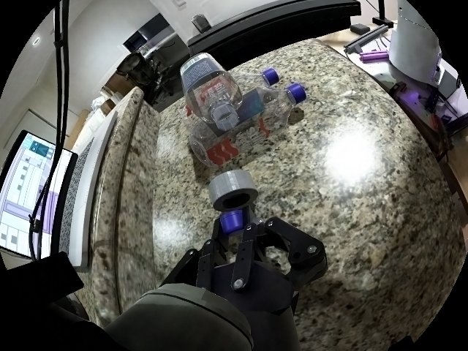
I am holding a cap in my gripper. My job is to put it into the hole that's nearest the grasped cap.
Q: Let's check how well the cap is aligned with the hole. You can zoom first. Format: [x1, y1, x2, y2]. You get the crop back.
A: [180, 150, 280, 250]
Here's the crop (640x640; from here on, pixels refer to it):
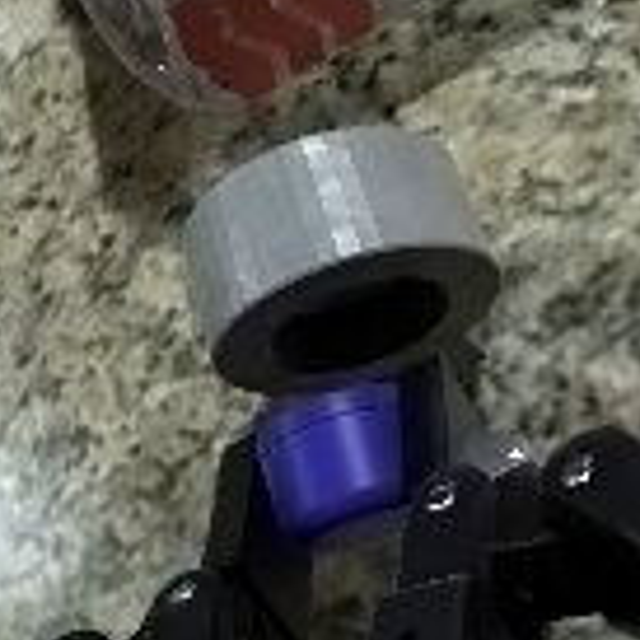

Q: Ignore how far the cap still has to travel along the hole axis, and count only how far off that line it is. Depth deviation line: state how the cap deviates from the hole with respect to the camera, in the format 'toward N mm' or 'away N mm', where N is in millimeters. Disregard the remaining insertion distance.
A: away 12 mm

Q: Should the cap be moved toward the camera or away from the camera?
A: toward the camera

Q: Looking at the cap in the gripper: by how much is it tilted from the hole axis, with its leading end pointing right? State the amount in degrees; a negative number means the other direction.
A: -0.1

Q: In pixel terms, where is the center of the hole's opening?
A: (360, 328)

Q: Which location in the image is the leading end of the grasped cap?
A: (337, 421)

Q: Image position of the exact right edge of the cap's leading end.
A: (417, 395)

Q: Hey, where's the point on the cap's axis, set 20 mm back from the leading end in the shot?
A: (371, 527)

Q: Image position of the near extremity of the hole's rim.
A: (349, 287)

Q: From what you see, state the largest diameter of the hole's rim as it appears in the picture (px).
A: 192 px

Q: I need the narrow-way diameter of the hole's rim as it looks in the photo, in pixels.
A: 78 px

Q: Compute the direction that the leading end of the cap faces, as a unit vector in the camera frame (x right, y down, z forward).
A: [-0.29, -0.79, 0.53]

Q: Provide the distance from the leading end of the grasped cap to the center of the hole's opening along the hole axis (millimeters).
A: 10 mm

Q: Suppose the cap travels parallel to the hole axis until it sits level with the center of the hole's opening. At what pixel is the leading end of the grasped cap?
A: (321, 370)

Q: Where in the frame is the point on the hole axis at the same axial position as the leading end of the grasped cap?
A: (378, 381)
